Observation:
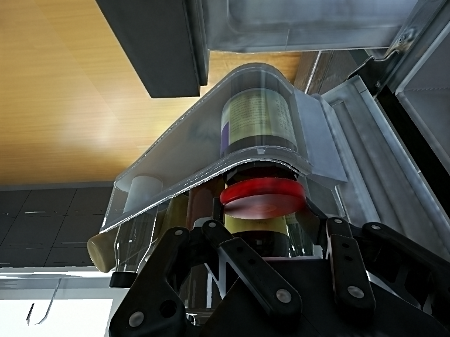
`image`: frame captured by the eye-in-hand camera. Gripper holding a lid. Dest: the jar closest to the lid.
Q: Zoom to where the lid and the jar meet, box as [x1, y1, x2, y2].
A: [160, 120, 320, 280]
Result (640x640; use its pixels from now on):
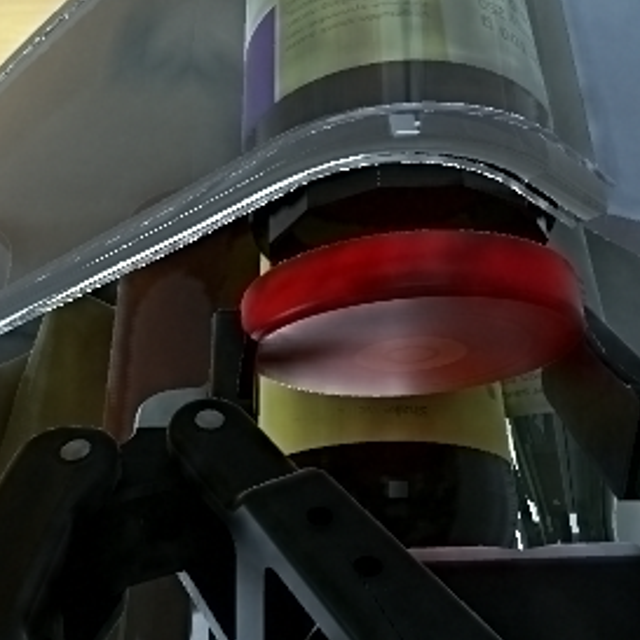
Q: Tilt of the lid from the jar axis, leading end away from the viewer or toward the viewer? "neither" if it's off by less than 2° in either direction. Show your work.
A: Leading end at [404, 300]
10 mm back along its center line: [410, 349]
If it were straight, that would be at [409, 348]
The difference has a component of 1.1 px away from the viewer
At about 1.89 px/mm, that's 1.1 / 1.89 = 0.6 mm
Its back end leans asin(0.6 / 10) = 3° that way, so its leading end points toward the viewer
Final answer: toward
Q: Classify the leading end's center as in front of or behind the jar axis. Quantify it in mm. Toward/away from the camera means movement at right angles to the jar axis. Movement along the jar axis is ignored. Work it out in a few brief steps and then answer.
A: Leading end at [404, 300], jar at [403, 259]
Gap along the axis ≈ 11.3 mm
Pushed straight on, it lands at [399, 249]
Its miss has a component of 10.5 px toward the viewer
Scale that way ≈ 2.22 px/mm
Offset = 10.5 / 2.22 = 4.7 mm
Final answer: in front, 4.7 mm
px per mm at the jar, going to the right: 4.9
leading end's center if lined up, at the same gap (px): [409, 309]
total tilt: 3°
